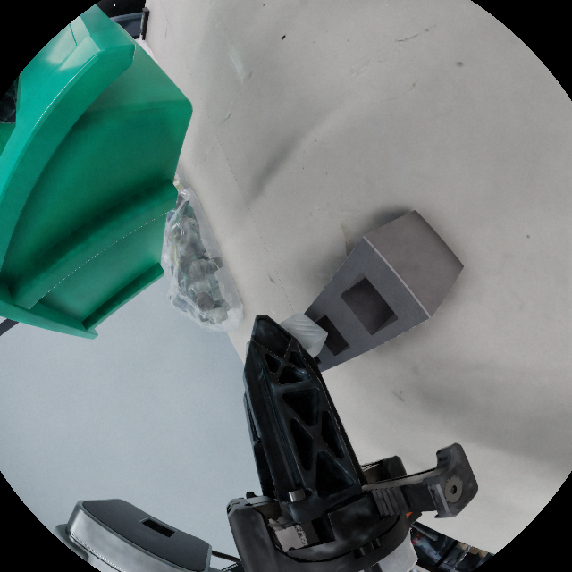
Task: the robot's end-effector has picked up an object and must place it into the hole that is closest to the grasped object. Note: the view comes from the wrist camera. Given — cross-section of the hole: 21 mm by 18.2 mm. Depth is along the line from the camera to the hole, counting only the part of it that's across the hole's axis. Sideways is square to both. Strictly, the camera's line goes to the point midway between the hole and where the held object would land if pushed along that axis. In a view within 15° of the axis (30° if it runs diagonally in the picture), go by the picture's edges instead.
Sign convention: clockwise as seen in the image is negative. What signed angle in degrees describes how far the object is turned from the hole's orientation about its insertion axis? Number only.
20
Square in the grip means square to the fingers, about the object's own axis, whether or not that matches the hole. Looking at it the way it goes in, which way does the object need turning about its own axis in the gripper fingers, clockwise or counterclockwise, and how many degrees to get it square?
6° clockwise
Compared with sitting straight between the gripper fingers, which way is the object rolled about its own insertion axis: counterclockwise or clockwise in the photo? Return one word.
counterclockwise
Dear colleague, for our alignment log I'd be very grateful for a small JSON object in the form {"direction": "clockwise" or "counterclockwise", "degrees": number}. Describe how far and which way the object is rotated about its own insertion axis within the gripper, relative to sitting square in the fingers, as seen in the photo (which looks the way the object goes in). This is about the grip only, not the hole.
{"direction": "counterclockwise", "degrees": 6}
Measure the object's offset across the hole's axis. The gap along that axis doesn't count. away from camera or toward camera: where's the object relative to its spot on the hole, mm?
away from camera, 6.8 mm
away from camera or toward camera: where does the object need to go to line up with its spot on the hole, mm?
toward camera, 6.8 mm
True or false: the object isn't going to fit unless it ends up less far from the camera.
True
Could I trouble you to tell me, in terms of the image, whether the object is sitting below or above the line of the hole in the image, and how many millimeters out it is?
Above, 7.3 mm
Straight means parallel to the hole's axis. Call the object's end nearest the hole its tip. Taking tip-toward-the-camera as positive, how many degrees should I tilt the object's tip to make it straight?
11 degrees
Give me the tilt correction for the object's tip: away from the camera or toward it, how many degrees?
Toward the camera, 11°
